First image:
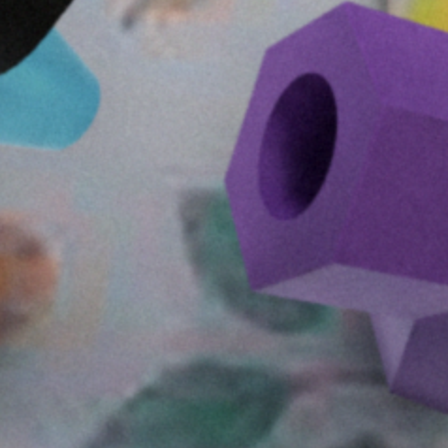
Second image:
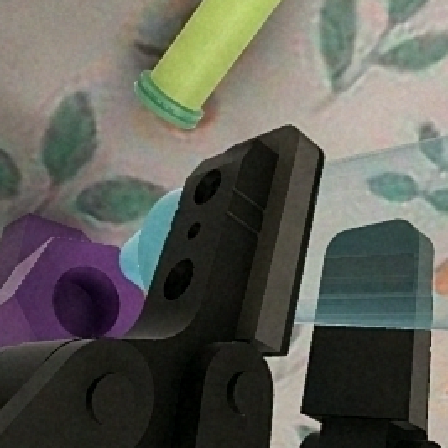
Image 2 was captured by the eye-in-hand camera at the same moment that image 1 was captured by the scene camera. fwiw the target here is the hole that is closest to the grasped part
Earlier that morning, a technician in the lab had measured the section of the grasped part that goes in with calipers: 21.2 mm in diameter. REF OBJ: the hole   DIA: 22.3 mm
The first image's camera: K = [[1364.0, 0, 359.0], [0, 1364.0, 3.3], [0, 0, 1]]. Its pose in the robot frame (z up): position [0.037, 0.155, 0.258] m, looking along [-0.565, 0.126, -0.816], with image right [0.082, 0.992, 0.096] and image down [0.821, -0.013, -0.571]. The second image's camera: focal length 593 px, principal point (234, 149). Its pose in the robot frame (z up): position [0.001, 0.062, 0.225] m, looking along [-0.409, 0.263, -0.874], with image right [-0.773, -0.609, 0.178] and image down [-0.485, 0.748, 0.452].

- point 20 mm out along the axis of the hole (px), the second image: (120, 281)
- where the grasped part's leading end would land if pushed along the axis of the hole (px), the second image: (77, 297)
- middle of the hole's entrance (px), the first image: (296, 145)
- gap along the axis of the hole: 34.7 mm
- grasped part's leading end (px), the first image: (77, 114)

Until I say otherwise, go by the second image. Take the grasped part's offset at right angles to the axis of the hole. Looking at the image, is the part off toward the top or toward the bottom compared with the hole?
It's off toward the top of the image.

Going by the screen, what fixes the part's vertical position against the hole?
Bring it lower

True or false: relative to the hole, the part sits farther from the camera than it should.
False

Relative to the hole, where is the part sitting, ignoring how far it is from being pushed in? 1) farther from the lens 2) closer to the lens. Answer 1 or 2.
2

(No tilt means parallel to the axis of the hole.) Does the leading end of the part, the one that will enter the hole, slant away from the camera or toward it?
away

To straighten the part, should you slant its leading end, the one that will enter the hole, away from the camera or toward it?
toward
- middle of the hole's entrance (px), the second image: (87, 301)
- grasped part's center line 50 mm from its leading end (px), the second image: (268, 247)
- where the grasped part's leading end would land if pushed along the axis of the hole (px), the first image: (298, 165)
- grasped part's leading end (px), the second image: (136, 259)
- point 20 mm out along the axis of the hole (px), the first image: (174, 116)
